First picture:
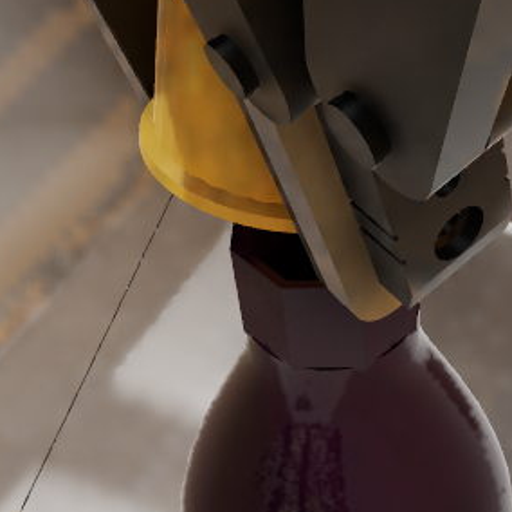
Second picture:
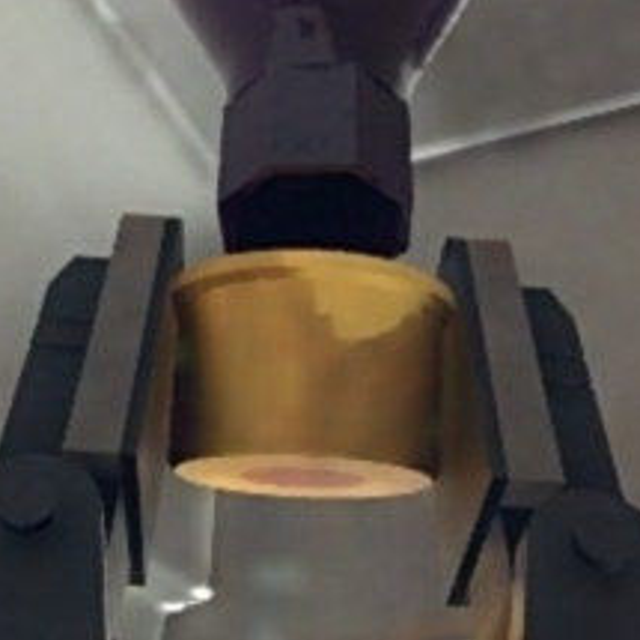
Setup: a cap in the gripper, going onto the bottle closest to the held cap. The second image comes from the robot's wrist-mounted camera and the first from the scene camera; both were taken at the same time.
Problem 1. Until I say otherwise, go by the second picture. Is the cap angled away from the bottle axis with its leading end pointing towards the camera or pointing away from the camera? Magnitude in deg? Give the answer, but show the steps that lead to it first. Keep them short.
Leading end at (310,305)
10 mm back along its center line: (306,390)
If it were straight, that would be at (309,382)
The difference has a component of 10.3 px away from the camera
At about 4.28 px/mm, that's 10.3 / 4.28 = 2.4 mm
Its tail end leans asin(2.4 / 10) = 14° that way, so its leading end points towards the camera
So: 14° towards
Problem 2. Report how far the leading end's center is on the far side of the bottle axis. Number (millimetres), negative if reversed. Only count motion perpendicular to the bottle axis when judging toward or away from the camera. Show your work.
The second picture: leading end at (310,305), bottle at (315,228)
The first picture: leading end at (281,149), bottle at (324,220)
Let g be the gap along the axis, d the offset away from the second picture's camera, and s the offset to the right in the second picture
s ≈ -0.5 mm
In the second picture it looks 8.7 mm out along the axis: 0.79 g + 0.61 d = 8.7
In the first picture it looks -4.4 mm across the axis (right is positive): 0.79 d - 0.61 s = -4.4
Solving: g = 15.6 mm, d = -6.0 mm
So: -6.0
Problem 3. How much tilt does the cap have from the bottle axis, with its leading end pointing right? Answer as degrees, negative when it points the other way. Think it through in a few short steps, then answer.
Leading end at (310,305)
10 mm back along its center line: (306,390)
If it were straight, that would be at (309,382)
The difference has a component of 2.2 px left
At about 9.01 px/mm, that's 2.2 / 9.01 = 0.2 mm
Its tail end leans asin(0.2 / 10) = 1° that way, so its leading end points right
So: 1
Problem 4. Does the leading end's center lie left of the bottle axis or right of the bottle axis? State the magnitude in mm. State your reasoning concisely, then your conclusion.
Leading end at (310,305), bottle at (315,228)
Gap along the axis ≈ 15.5 mm
Pushed straight on, it lands at (312,198)
Its miss has a component of 3.7 px left
Scale that way ≈ 8.0 px/mm
Offset = 3.7 / 8.0 = 0.5 mm
So: 0.5 mm left
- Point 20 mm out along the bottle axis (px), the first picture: (314,95)
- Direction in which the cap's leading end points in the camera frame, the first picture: [-0.16, 0.74, 0.66]
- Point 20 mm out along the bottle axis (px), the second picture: (313,365)
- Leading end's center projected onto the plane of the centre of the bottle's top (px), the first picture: (292,244)
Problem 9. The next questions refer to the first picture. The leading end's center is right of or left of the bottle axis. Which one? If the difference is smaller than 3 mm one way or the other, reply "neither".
Left
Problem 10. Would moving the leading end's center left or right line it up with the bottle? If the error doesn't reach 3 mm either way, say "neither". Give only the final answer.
Right
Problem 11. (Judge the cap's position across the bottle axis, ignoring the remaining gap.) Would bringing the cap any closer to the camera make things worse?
Yes
